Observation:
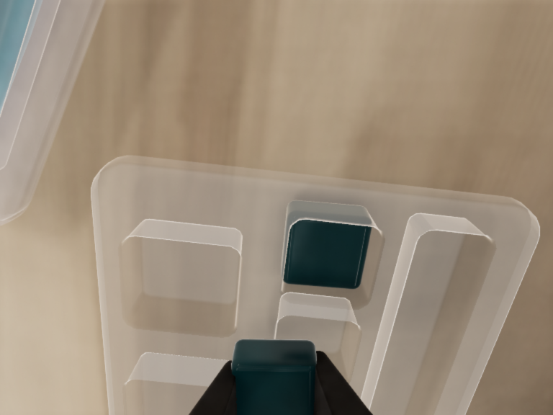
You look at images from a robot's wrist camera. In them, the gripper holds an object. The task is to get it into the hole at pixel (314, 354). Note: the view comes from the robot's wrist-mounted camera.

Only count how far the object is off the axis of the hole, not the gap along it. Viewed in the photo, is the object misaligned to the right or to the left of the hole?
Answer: Left
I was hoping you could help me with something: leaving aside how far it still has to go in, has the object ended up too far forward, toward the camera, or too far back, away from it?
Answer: back
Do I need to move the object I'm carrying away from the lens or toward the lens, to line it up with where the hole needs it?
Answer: I need to move it toward the lens.
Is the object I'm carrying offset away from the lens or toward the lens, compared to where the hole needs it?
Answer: It's offset away from the lens.
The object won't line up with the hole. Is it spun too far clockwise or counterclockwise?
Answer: It's spun 7° too far counterclockwise.
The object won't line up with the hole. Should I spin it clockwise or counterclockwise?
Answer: Spin it 7° clockwise.
